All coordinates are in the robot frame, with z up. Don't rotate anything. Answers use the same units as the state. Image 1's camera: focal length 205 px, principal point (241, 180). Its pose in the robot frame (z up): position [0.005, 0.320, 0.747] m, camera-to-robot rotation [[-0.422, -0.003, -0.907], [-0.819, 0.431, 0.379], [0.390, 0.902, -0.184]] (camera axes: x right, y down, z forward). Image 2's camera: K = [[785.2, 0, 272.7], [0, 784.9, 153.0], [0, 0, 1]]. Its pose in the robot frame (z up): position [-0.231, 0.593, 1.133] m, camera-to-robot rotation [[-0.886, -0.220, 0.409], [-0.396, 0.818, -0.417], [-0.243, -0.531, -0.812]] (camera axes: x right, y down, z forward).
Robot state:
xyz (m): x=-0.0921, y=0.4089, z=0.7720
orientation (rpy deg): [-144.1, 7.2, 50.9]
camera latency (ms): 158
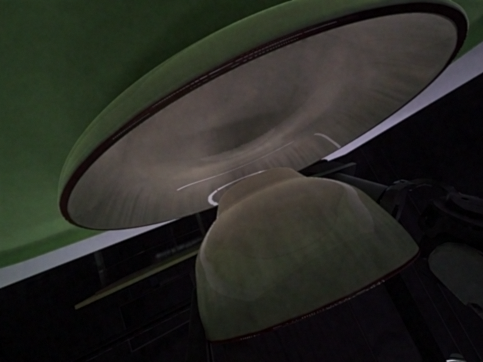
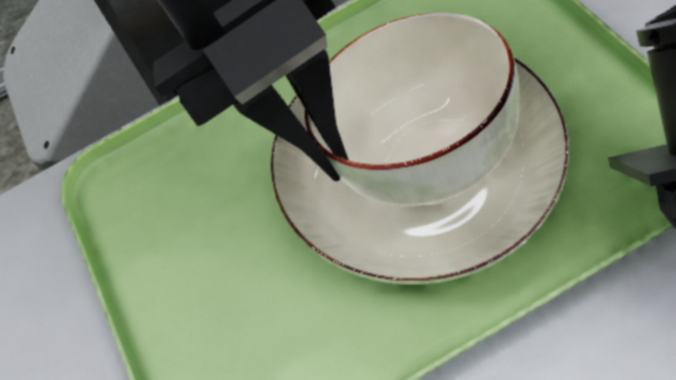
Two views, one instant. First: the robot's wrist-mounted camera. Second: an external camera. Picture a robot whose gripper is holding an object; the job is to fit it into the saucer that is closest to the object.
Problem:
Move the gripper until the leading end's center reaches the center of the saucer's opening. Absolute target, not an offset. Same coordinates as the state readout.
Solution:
x=-0.0712, y=0.3942, z=0.7639
